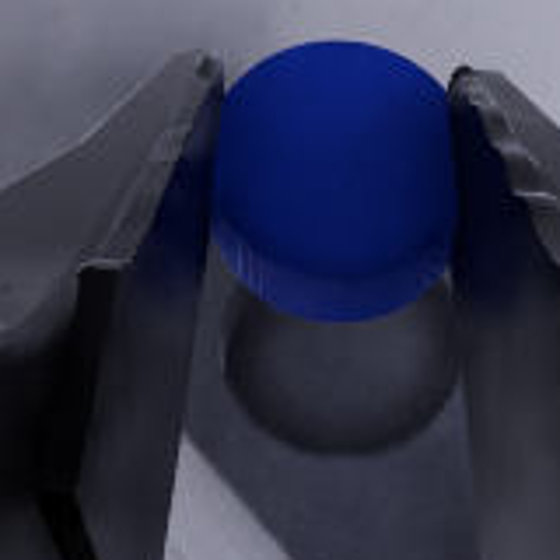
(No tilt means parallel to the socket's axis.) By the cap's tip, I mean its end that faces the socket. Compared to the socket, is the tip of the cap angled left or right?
Left.
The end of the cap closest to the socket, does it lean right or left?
It leans left.
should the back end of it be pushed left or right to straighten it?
left
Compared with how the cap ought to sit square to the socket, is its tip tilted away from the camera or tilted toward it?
Away from the camera
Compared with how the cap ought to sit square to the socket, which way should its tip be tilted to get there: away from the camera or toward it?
Toward it
